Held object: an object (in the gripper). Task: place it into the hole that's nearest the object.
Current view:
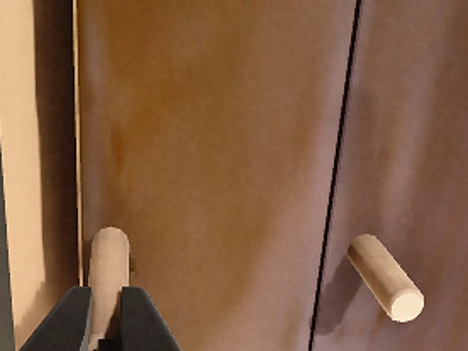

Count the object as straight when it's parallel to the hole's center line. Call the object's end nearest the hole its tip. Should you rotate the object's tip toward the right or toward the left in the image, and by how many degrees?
Toward the left, 6°

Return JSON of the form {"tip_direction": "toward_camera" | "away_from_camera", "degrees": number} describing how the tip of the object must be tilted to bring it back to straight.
{"tip_direction": "away_from_camera", "degrees": 2}

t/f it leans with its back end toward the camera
false

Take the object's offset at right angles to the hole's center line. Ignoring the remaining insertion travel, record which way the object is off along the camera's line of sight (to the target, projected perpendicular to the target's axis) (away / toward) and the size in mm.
Toward, 6.8 mm

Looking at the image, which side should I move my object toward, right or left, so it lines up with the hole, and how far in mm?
Right, 1.0 mm
